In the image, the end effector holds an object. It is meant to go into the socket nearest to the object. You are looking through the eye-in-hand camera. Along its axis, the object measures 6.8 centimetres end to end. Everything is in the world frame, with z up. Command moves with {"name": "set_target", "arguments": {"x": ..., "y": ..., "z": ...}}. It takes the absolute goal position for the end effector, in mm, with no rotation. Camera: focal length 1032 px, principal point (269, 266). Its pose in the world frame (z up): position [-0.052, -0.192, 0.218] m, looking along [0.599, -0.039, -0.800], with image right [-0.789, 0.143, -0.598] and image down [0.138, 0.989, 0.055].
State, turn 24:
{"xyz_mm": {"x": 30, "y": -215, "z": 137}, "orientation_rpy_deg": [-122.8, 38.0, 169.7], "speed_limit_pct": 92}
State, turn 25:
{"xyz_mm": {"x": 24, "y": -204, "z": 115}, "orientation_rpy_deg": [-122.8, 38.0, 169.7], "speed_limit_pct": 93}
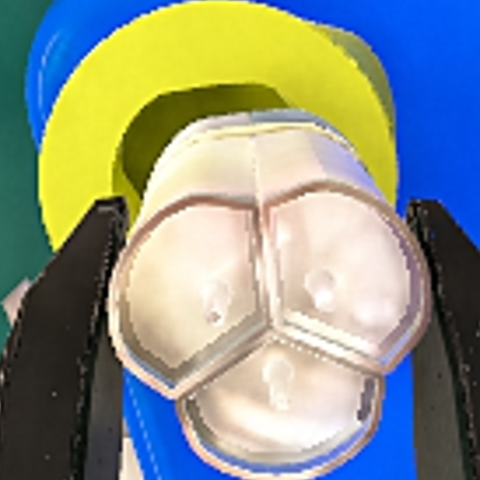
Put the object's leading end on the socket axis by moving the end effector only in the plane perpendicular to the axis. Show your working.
Now at {"x": 24, "y": -204, "z": 115}
Move by {"x": 3, "y": -3, "z": 4}
x: 24 + 3 = 27
y: -204 - 3 = -207
z: 115 + 4 = 119
Answer: {"name": "set_target", "arguments": {"x": 27, "y": -207, "z": 119}}
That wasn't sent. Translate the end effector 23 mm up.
{"name": "set_target", "arguments": {"x": 24, "y": -204, "z": 138}}
